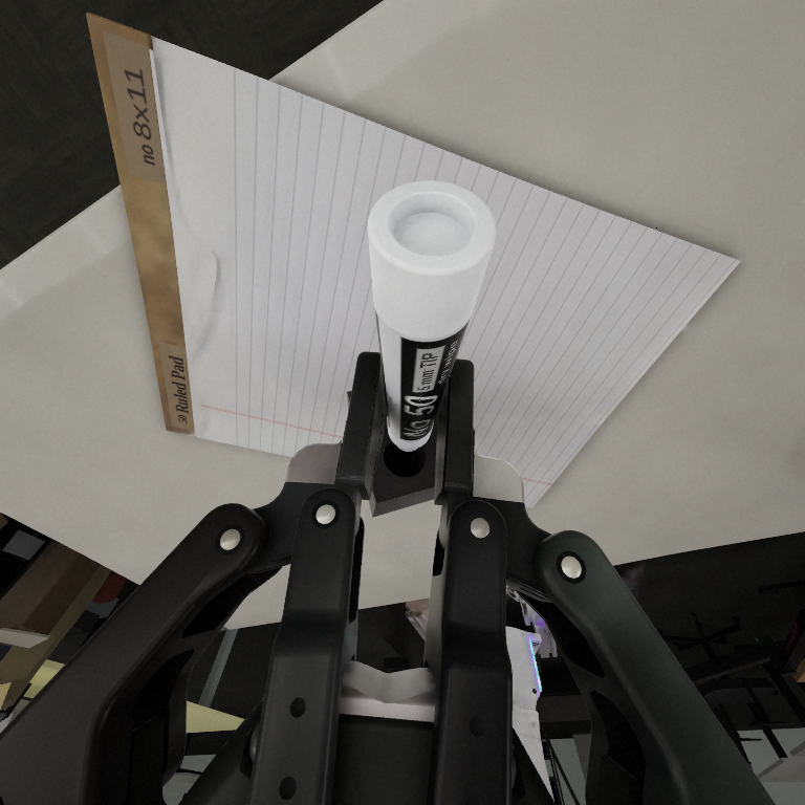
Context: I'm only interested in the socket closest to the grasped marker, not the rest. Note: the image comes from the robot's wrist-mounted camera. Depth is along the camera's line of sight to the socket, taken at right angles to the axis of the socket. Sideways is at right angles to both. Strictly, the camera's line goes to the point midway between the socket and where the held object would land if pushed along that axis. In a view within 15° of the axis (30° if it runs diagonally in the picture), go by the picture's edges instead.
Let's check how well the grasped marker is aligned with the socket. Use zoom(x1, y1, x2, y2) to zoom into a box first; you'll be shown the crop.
zoom(330, 320, 520, 510)
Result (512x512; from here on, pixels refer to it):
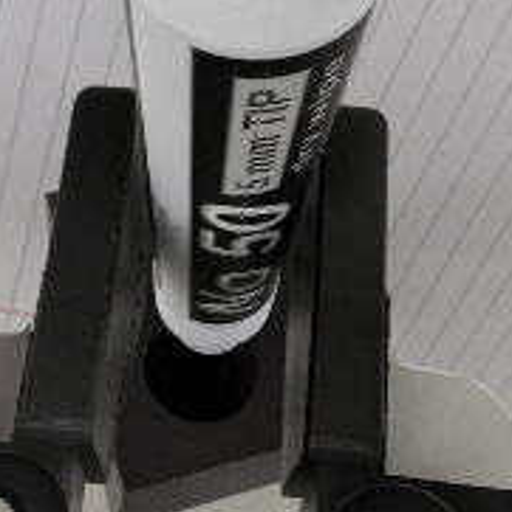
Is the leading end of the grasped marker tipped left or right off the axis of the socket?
Right
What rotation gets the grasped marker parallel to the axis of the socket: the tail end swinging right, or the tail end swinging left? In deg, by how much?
Right, 4°
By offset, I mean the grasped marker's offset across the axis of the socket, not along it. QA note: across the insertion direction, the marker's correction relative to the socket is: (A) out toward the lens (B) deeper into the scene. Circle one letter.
A
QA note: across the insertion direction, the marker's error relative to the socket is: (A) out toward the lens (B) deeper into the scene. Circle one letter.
B
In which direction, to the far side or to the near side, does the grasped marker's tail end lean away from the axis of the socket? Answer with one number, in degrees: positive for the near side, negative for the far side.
6
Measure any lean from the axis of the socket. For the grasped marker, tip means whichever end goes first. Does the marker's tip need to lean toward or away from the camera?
It needs to lean toward the camera.
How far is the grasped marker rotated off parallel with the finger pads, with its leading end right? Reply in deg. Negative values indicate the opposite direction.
0
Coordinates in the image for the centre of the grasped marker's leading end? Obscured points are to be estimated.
(211, 317)
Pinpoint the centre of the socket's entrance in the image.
(201, 365)
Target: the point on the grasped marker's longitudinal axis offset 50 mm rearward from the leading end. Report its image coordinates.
(226, 183)
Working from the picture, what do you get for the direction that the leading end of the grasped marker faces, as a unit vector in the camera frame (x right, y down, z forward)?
[-0.02, 0.38, 0.92]
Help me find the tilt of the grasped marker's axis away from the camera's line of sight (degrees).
17°
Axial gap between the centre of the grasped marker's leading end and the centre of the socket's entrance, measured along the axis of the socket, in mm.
9.8 mm
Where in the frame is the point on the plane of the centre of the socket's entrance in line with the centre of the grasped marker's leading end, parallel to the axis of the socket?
(203, 337)
